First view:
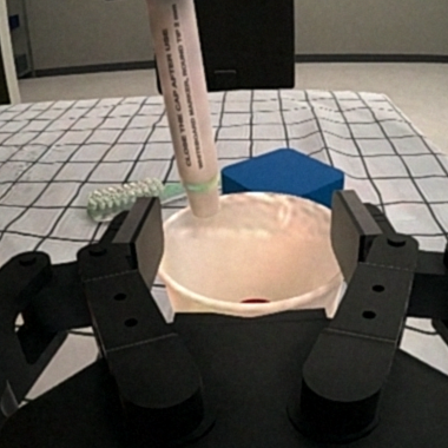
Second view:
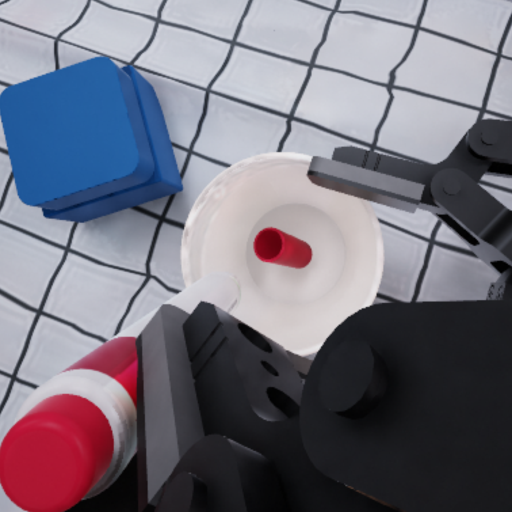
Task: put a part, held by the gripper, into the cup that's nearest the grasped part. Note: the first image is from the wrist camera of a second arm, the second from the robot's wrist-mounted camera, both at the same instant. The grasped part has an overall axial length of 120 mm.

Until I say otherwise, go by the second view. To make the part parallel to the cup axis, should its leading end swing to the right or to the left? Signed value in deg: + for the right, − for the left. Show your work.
Leading end at [225, 287]
50 mm back along its center line: [192, 319]
If it were straight, that would be at [185, 300]
The difference has a component of 6.6 px to the right
At about 3.82 px/mm, that's 6.6 / 3.82 = 1.7 mm
Its rear end leans asin(1.7 / 50) = 2° that way, so its leading end points to the left
=> +2
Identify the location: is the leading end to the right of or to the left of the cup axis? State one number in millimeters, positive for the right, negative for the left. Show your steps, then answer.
Leading end at [225, 287], cup at [279, 252]
Gap along the axis ≈ 4.7 mm
Pushed straight in, it lands at [228, 286]
Its miss has a component of 51.2 px to the left
Scale that way ≈ 2.69 px/mm
Offset = 51.2 / 2.69 = 19.0 mm
=> -19.0
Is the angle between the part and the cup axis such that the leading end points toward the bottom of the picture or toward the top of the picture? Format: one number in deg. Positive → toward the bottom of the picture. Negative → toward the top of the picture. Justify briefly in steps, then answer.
Leading end at [225, 287]
50 mm back along its center line: [192, 319]
If it were straight, that would be at [185, 300]
The difference has a component of 19.4 px toward the bottom of the picture
At about 4.01 px/mm, that's 19.4 / 4.01 = 4.8 mm
Its rear end leans asin(4.8 / 50) = 6° that way, so its leading end points toward the top of the picture
=> -6
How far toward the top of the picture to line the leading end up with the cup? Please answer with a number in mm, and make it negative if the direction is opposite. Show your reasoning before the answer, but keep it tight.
Leading end at [225, 287], cup at [279, 252]
Gap along the axis ≈ 4.7 mm
Pushed straight in, it lands at [228, 286]
Its miss has a component of 34.3 px toward the bottom of the picture
Scale that way ≈ 2.75 px/mm
Offset = 34.3 / 2.75 = 12.5 mm
=> +12.5
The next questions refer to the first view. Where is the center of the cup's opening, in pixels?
[253, 239]
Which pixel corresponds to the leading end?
[205, 210]
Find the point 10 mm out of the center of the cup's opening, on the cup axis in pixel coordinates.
[252, 216]
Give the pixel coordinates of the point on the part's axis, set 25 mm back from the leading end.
[195, 153]
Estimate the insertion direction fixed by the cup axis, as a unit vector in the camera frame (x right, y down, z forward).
[0.04, 0.92, 0.39]
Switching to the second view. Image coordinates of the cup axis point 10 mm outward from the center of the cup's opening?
[276, 252]
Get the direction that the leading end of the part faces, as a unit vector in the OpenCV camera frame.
[0.06, 0.03, 1.00]
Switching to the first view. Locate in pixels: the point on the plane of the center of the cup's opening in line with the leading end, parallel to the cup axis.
[206, 220]
